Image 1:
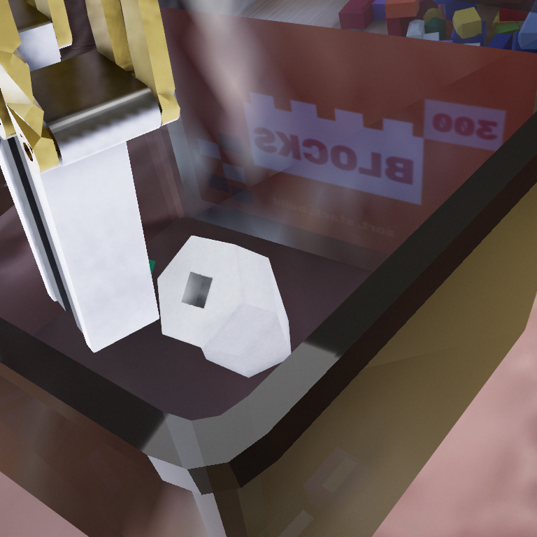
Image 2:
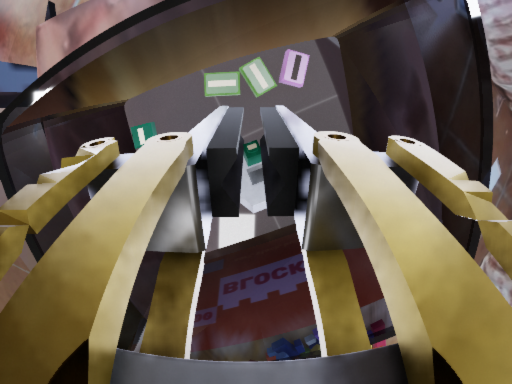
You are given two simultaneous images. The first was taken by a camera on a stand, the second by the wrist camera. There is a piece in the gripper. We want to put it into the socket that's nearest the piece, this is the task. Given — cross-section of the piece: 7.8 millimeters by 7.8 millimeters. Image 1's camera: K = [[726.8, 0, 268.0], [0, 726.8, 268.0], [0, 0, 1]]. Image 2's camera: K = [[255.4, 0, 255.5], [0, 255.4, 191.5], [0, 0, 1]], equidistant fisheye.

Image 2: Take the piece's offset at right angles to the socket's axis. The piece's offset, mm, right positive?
-2.5 mm
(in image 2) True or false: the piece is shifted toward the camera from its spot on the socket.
True
